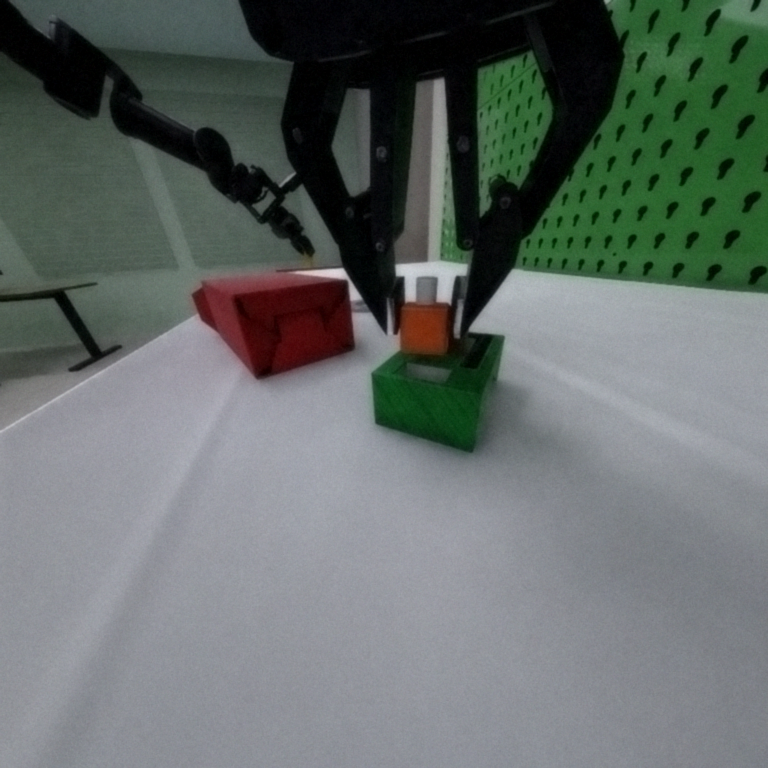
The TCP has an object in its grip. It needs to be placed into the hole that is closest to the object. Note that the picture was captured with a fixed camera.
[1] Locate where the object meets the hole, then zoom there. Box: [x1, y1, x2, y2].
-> [350, 260, 500, 410]
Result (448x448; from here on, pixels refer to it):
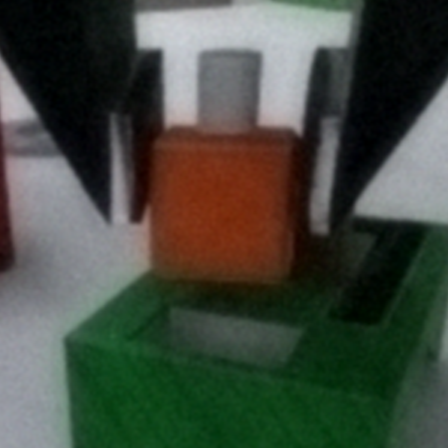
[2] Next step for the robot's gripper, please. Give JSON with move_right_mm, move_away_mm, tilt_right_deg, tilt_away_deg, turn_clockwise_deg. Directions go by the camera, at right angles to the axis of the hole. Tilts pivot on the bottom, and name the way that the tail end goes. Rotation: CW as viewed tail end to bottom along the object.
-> {"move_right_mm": 0.1, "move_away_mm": -7.4, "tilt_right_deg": -1, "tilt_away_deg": -1, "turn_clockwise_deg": 14}
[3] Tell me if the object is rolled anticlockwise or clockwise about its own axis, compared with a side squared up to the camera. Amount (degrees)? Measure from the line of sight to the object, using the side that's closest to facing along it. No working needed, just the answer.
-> clockwise, 6.3°
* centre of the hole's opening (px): (219, 332)
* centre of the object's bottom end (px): (220, 269)
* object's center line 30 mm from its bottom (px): (228, 92)
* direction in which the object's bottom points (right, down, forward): [0.03, 0.88, 0.47]
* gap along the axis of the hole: 8.8 mm
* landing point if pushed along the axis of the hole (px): (218, 314)
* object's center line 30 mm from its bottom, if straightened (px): (225, 92)
